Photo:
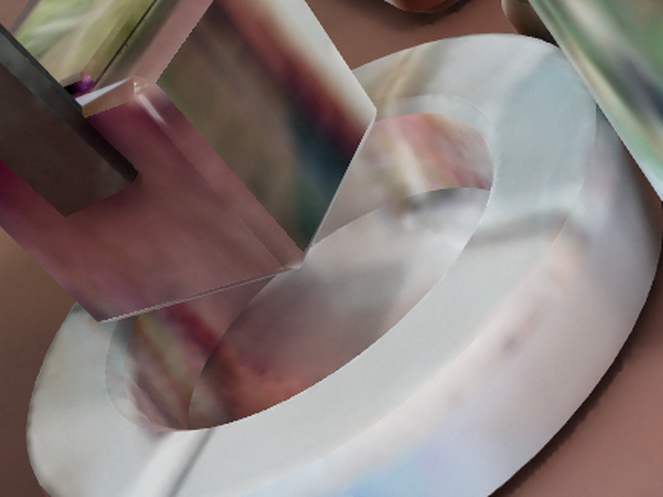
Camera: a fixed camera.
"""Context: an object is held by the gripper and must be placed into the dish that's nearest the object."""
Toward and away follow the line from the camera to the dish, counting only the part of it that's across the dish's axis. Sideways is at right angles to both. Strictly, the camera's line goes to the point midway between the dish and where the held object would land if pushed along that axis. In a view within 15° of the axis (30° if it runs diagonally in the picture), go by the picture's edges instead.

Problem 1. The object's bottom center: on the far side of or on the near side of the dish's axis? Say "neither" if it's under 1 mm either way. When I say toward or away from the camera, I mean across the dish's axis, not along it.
Far side
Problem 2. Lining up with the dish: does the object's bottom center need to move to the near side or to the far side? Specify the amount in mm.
Near side, 5.5 mm
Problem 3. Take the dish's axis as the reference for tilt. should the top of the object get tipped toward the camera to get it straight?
yes
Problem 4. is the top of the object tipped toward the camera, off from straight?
no
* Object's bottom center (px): (242, 228)
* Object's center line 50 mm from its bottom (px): (113, 66)
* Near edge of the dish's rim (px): (369, 345)
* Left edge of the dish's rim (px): (113, 401)
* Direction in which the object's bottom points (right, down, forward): [0.55, 0.72, 0.42]
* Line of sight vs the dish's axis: 63°
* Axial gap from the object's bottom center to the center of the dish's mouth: 11.6 mm
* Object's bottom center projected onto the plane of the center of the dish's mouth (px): (270, 263)
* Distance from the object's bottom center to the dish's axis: 8.1 mm
